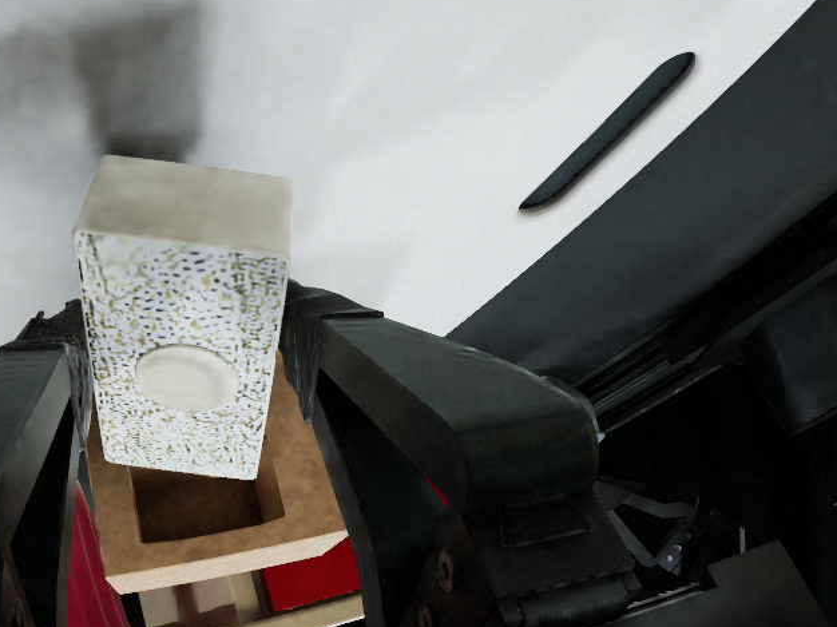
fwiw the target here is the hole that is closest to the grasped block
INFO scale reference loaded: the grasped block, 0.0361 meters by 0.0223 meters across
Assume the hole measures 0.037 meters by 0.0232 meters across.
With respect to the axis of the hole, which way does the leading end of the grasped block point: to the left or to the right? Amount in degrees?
right, 0.3°
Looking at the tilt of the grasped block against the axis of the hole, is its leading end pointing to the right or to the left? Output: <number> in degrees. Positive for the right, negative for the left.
+0.3
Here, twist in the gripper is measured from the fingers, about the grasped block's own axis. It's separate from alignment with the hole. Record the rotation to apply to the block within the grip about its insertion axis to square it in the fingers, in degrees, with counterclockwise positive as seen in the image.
+13.6°
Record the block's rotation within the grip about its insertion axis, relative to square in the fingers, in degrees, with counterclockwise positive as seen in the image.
-13.6°
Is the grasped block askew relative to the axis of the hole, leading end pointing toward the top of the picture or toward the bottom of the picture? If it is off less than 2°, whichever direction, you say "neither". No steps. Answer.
down
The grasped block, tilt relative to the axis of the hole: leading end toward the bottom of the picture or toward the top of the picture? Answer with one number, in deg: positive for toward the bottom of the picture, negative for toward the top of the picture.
+15.8
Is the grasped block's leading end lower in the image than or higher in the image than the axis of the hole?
higher
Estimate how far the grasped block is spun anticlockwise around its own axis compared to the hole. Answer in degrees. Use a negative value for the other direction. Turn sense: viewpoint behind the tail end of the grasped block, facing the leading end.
-19.0
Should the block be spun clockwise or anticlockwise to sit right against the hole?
anticlockwise
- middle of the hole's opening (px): [205, 489]
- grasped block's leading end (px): [186, 434]
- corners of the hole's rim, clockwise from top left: [125, 459], [266, 433], [286, 519], [140, 547]
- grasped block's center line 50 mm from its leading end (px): [187, 290]
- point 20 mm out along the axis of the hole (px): [208, 470]
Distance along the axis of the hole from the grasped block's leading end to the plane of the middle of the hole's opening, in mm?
Hard to tell from nearly end-on: probably 0 to 16 mm. A look from the side would settle it.
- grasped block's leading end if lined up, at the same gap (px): [207, 479]
